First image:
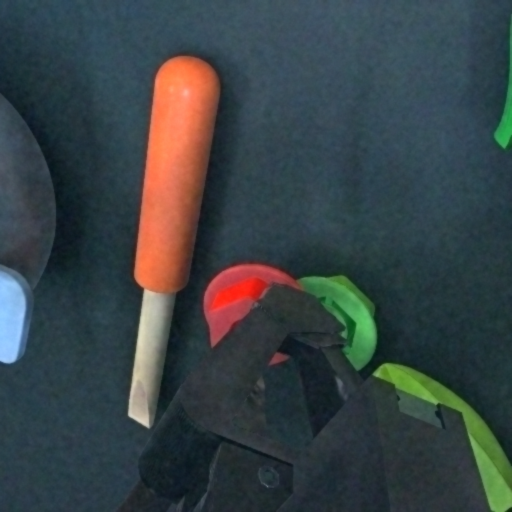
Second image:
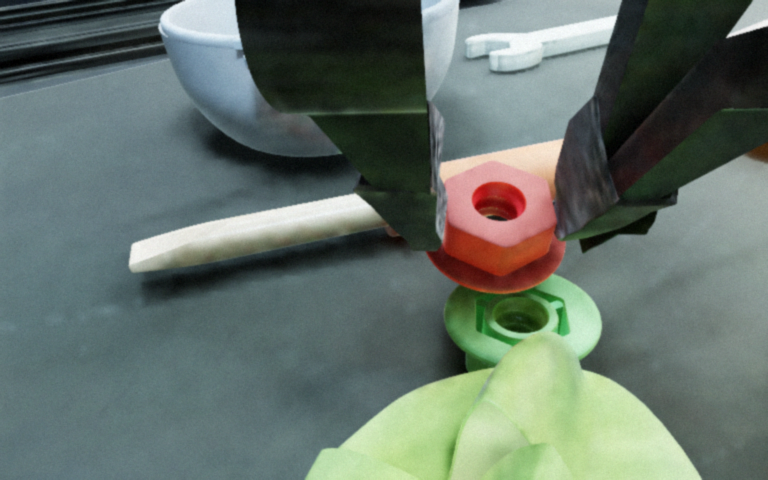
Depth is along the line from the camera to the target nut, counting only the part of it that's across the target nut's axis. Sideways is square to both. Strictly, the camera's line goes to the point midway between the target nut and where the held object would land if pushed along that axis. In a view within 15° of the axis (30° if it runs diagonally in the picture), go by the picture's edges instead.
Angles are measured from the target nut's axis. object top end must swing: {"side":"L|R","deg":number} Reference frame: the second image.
{"side":"L","deg":6}
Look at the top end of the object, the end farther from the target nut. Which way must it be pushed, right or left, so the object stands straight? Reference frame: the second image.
Left
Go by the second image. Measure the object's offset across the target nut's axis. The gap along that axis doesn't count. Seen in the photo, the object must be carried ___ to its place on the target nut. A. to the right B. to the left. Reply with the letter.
A
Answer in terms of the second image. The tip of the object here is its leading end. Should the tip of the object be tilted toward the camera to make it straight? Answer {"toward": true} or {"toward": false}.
{"toward": true}
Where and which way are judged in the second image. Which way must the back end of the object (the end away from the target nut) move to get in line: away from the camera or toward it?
Away from the camera
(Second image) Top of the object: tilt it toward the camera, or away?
Away
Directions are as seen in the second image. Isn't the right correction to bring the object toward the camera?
Yes
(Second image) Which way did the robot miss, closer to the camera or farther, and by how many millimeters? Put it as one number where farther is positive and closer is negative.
+17.6 mm
